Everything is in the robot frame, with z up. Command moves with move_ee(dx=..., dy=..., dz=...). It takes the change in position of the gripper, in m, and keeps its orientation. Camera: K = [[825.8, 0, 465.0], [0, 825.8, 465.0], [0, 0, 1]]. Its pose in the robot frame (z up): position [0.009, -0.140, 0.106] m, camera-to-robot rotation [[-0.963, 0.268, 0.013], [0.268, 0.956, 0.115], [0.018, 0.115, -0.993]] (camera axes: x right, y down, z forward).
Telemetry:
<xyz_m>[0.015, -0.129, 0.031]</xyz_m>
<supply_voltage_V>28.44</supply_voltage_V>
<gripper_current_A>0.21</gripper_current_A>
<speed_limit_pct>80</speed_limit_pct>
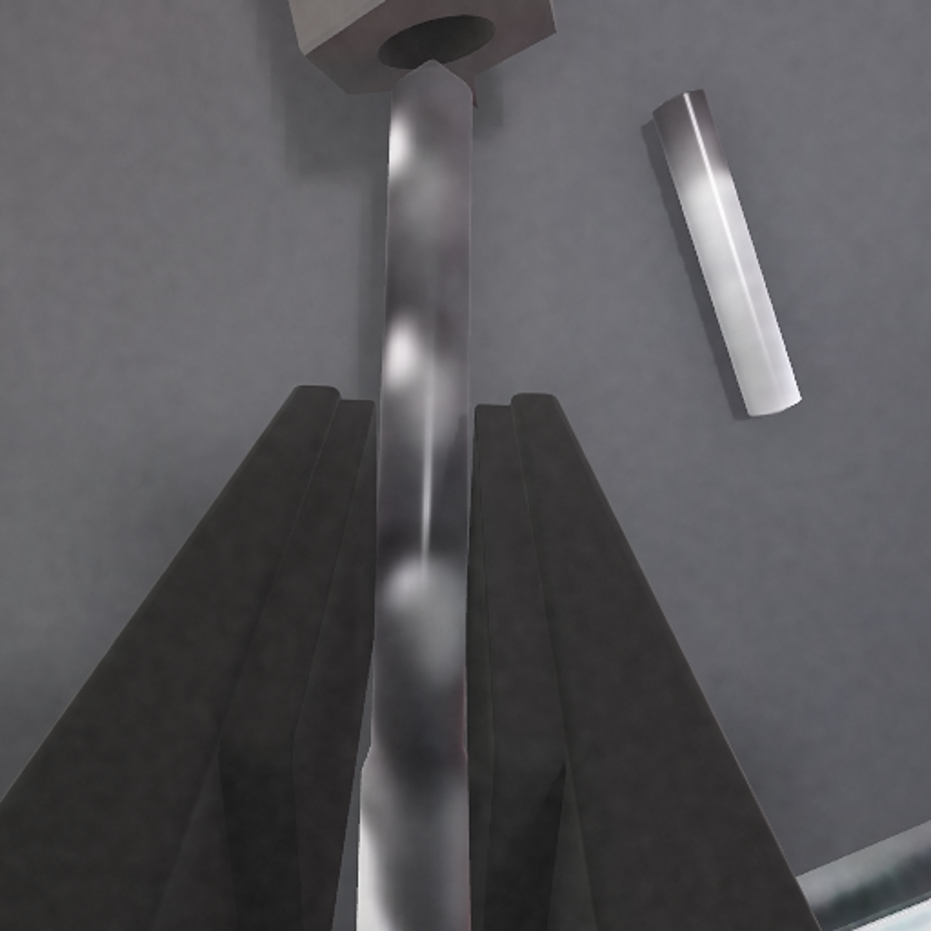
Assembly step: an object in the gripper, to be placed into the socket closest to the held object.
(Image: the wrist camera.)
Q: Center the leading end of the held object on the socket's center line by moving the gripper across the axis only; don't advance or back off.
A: move_ee(dx=-0.001, dy=0.000, dz=0.003)
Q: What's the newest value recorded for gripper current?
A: 0.21 A
